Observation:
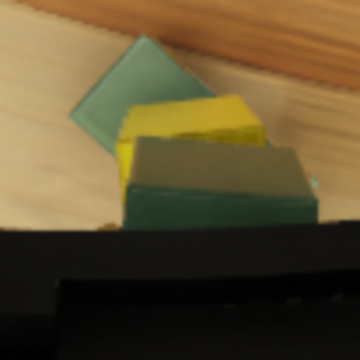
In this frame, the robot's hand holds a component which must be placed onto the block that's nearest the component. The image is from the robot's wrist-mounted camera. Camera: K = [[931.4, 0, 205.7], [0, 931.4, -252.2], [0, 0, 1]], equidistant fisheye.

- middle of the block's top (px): [198, 204]

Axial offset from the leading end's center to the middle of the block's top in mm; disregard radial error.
Unclear from nearly end-on: about 5 to 24 mm. A look from the side would help.
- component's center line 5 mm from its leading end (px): [209, 224]
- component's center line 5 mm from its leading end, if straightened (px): [210, 220]
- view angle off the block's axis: 13°
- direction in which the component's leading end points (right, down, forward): [-0.03, 0.14, 0.99]

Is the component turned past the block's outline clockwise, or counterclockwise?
clockwise

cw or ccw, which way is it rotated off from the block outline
cw

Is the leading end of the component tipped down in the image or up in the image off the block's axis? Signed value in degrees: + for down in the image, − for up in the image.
-8

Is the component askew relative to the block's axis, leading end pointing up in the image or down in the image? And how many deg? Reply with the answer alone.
8° up
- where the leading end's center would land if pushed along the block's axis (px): [206, 204]

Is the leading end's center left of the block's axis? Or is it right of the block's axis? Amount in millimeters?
1.7 mm right

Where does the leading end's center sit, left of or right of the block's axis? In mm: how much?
1.7 mm right
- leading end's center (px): [208, 214]
